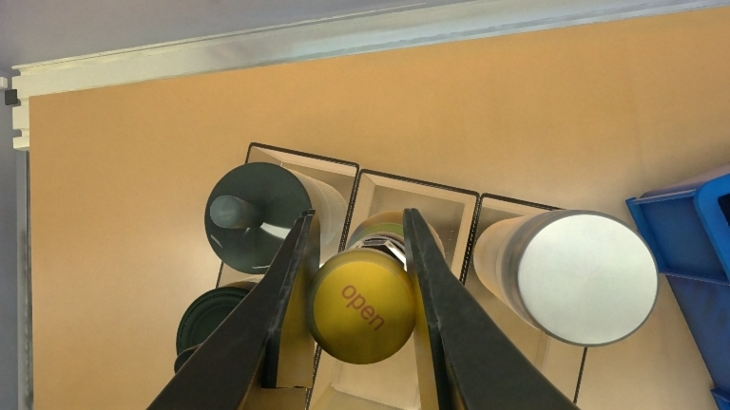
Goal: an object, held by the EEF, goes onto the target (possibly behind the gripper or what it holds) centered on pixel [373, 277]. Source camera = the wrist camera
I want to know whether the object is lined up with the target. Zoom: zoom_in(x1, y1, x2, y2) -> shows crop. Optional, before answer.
zoom_in(250, 190, 450, 390)
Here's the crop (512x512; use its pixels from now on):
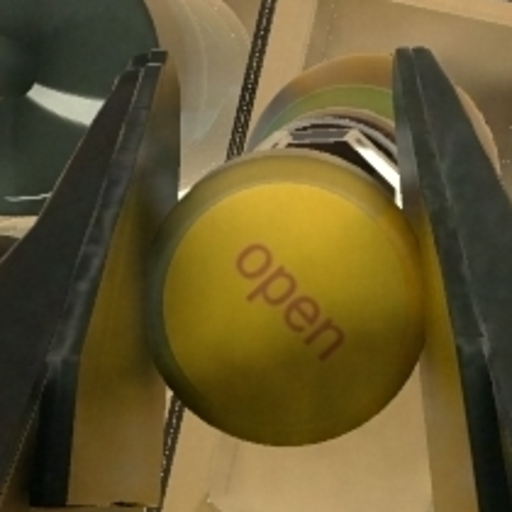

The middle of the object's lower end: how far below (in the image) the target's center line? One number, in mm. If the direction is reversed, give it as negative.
6

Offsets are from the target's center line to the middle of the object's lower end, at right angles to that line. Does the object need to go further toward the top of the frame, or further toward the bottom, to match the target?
Further toward the top

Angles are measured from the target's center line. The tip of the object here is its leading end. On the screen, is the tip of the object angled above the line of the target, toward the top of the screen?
Yes

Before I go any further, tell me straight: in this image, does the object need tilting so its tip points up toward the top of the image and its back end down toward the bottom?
No

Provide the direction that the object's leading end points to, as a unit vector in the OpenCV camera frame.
[0.02, 0.02, 1.00]

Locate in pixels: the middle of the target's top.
[316, 223]

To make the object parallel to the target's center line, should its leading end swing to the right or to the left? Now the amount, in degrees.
7.2° right

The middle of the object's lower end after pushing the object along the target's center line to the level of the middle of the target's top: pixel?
[303, 264]

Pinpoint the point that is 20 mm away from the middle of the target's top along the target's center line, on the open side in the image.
[295, 239]

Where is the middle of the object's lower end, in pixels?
[287, 280]
